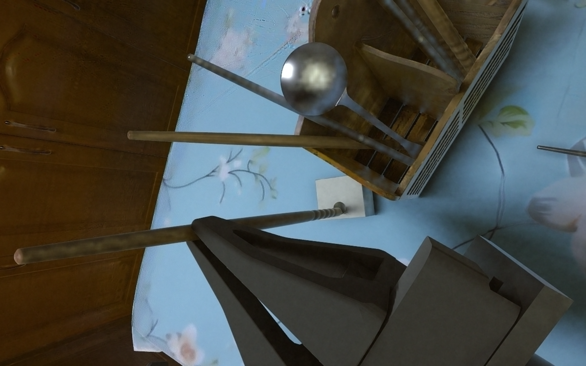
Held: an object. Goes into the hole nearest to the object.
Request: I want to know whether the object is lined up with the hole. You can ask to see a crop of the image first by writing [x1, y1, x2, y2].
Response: [290, 150, 390, 250]
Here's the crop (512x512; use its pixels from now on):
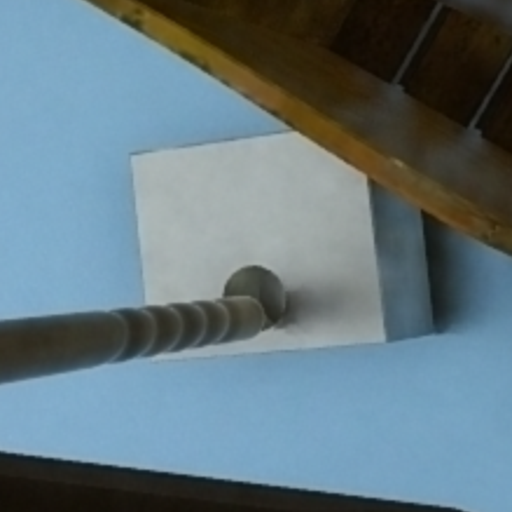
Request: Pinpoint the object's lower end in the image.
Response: [245, 317]
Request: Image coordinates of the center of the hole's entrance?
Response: [254, 298]
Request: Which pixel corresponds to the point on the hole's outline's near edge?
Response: [286, 296]
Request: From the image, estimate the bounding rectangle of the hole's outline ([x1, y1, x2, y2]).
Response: [222, 265, 286, 332]
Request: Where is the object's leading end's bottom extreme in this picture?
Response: [247, 339]
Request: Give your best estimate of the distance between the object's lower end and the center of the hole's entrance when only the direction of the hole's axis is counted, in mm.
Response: 12.2
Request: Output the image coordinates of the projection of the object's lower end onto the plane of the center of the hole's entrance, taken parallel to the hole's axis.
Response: [267, 315]
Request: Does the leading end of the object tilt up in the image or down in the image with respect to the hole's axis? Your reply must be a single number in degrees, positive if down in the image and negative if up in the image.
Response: -1
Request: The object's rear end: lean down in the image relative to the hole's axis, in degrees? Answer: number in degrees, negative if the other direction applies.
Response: 1
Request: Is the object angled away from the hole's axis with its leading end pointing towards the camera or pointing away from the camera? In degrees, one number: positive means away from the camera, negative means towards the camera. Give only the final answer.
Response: 1
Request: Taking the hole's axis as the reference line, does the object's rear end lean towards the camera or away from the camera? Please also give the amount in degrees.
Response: 1° towards
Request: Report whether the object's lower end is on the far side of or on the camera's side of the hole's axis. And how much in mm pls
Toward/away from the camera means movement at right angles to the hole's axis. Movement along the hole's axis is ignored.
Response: 2.3 mm to the camera's side
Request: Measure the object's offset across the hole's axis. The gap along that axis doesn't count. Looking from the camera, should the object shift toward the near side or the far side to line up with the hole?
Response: Far side
